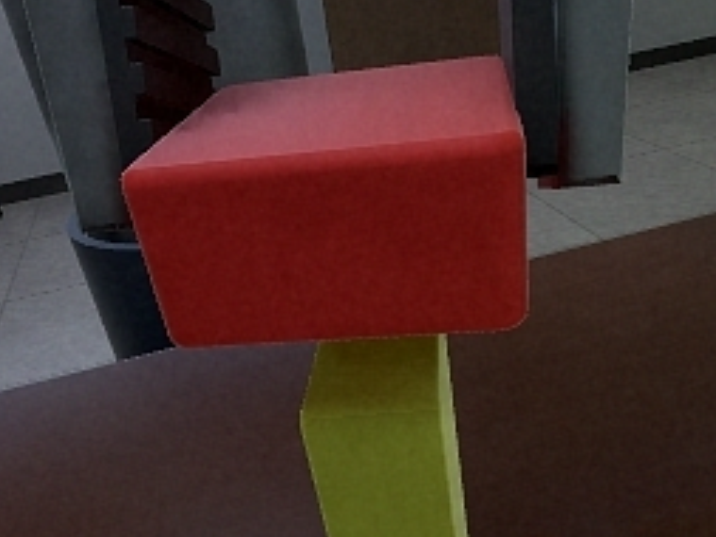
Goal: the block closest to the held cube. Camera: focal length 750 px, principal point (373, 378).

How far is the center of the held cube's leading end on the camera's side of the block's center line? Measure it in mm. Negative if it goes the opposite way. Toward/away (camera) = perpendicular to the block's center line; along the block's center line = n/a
3.3
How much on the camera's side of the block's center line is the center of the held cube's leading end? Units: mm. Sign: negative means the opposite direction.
3.3
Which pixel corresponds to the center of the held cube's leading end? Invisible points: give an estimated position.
(362, 266)
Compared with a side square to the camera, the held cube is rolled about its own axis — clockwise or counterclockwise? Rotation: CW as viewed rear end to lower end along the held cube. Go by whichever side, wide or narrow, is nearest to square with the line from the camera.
Clockwise
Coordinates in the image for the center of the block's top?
(377, 333)
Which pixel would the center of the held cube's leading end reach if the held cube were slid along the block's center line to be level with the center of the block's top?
(375, 349)
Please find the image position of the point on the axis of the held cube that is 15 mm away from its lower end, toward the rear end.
(338, 106)
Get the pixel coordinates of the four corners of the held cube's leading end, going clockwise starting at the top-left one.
(250, 221), (511, 199), (530, 335), (164, 356)
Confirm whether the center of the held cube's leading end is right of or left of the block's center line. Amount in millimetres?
Left, 0.5 mm
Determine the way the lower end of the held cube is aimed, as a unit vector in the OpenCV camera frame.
[0.13, 0.83, 0.54]
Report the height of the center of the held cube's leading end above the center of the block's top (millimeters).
9.3 mm
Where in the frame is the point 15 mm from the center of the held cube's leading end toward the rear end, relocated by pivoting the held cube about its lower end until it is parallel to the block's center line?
(336, 106)
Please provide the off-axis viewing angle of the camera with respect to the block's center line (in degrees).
61°
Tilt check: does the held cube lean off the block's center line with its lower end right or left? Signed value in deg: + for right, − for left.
-1
